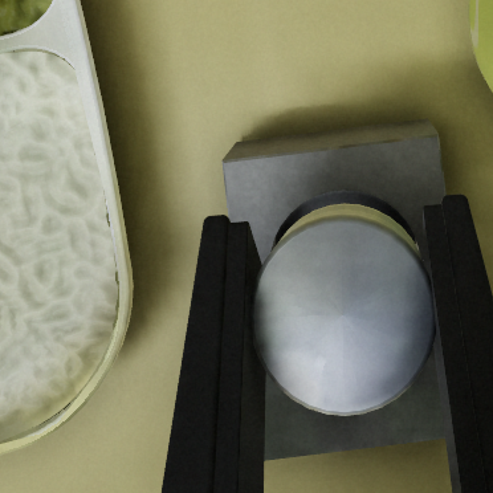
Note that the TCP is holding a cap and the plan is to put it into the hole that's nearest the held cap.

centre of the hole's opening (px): [345, 266]
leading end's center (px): [346, 286]
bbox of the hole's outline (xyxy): [269, 190, 421, 344]
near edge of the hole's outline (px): [345, 189]
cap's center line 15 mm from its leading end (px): [344, 304]
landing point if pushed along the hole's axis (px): [346, 247]
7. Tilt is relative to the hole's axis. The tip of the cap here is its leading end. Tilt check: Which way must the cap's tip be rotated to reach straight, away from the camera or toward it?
The tip must be rotated 8.7° toward the camera.
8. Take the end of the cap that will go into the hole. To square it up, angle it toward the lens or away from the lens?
Toward the lens
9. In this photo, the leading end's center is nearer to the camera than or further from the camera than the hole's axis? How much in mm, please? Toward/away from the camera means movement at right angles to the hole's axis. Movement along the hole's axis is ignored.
4 mm nearer
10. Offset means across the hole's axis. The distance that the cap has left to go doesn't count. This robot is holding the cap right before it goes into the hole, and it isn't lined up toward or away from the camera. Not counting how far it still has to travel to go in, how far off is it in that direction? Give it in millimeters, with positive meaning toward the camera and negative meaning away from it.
+4 mm
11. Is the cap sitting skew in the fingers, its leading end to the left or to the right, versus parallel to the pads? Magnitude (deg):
0.1° left
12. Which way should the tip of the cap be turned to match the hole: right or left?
Left
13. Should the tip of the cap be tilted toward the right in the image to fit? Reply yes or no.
no
